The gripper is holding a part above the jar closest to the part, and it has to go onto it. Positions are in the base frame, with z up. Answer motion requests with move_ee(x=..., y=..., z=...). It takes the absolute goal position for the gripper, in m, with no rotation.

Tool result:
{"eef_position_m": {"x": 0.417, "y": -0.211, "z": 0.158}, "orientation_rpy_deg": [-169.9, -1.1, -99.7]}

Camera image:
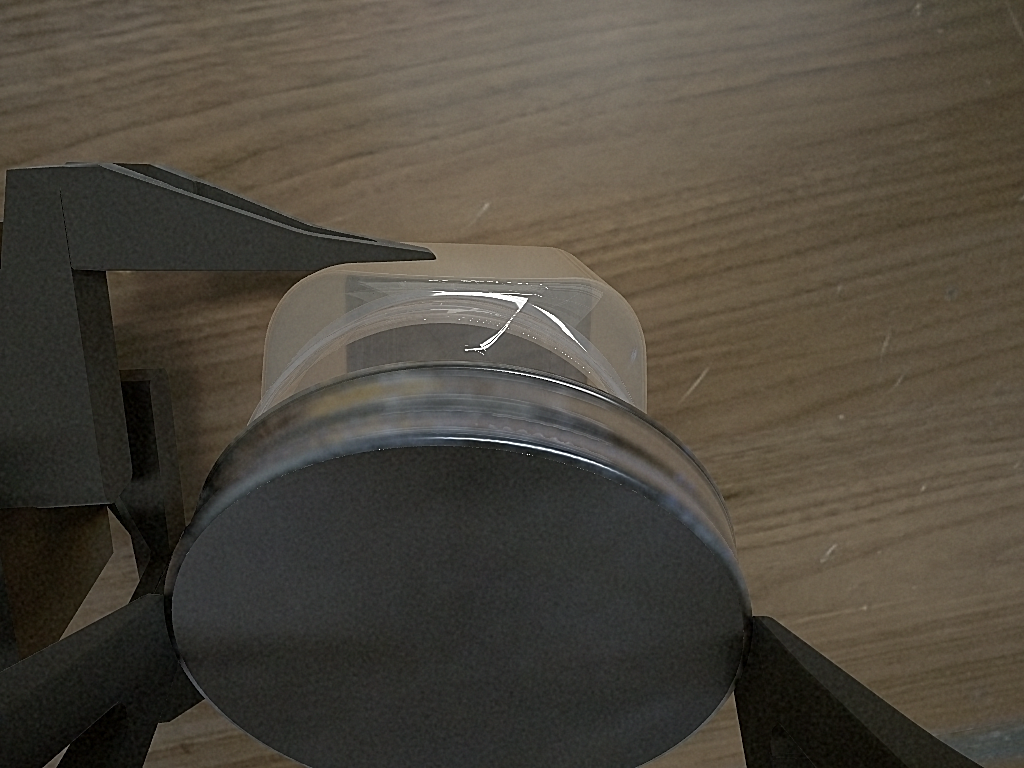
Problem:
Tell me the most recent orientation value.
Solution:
[-169.9, -1.1, -99.7]

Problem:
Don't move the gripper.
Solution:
move_ee(x=0.417, y=-0.211, z=0.158)

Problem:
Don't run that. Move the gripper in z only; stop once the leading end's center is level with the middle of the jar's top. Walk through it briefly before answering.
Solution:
Now at {"x": 0.417, "y": -0.211, "z": 0.158}
Move by {"x": 0.000, "y": 0.000, "z": -0.016}
x: 0.417 + 0.000 = 0.417
y: -0.211 + 0.000 = -0.211
z: 0.158 - 0.016 = 0.142
Final answer: move_ee(x=0.417, y=-0.211, z=0.142)
